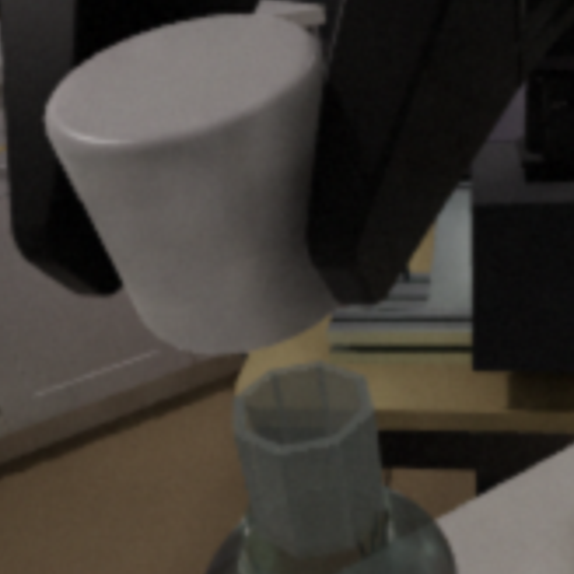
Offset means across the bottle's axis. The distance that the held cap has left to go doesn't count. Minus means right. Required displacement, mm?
-3 mm

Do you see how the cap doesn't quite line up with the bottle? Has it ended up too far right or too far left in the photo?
It's ended up too far left.

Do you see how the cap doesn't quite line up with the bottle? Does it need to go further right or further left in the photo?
It needs to go further right.

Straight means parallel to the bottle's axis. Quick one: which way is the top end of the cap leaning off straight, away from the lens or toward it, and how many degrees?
Toward the lens, 13°

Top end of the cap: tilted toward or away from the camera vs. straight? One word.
toward

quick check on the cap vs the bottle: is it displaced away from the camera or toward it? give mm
toward the camera, 4 mm

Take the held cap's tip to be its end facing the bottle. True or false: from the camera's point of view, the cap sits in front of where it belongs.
True

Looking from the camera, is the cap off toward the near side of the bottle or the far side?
Near side

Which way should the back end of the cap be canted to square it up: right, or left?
It should be canted right.
